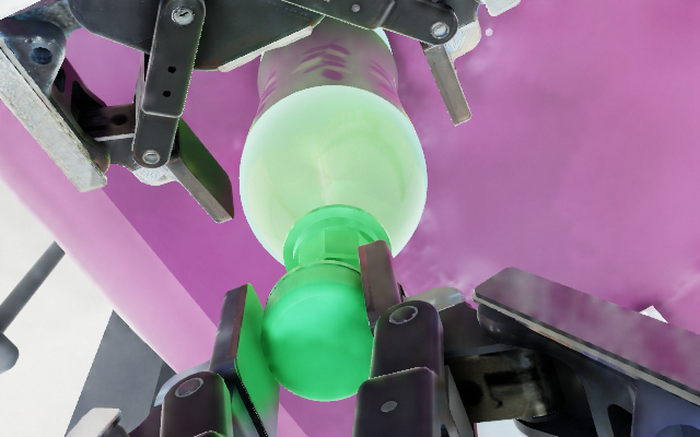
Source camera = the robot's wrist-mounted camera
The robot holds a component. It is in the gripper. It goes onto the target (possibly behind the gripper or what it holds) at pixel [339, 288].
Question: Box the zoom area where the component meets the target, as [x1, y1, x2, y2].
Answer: [170, 110, 460, 400]
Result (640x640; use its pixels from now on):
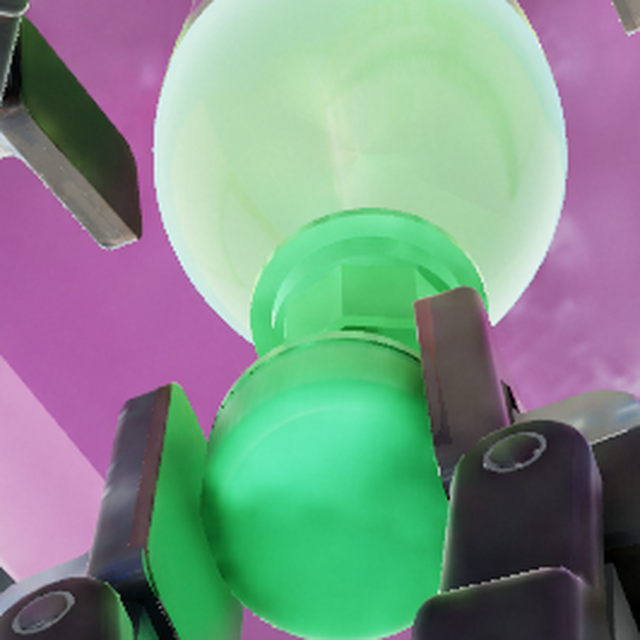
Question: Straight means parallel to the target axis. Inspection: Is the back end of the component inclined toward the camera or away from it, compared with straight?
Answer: The back end is inclined 14° toward the camera.
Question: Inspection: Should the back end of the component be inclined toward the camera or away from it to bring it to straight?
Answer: The back end should be inclined 14° away from the camera.
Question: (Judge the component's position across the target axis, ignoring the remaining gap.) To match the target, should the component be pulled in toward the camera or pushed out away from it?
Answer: Pushed out
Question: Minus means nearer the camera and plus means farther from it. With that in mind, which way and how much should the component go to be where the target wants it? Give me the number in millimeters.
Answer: +8.8 mm
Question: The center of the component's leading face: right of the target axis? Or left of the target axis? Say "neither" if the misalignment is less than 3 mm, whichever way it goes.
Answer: left
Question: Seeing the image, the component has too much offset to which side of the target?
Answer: The left
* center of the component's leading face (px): (343, 458)
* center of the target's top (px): (373, 394)
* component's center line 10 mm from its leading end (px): (343, 495)
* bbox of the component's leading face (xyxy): [208, 330, 477, 581]
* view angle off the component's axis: 22°
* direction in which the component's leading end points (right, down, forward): [-0.03, -0.26, 0.96]
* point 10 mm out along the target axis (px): (375, 442)
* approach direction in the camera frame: [-0.04, -0.49, 0.87]
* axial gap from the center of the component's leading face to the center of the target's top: 24.7 mm
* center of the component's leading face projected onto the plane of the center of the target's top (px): (340, 336)
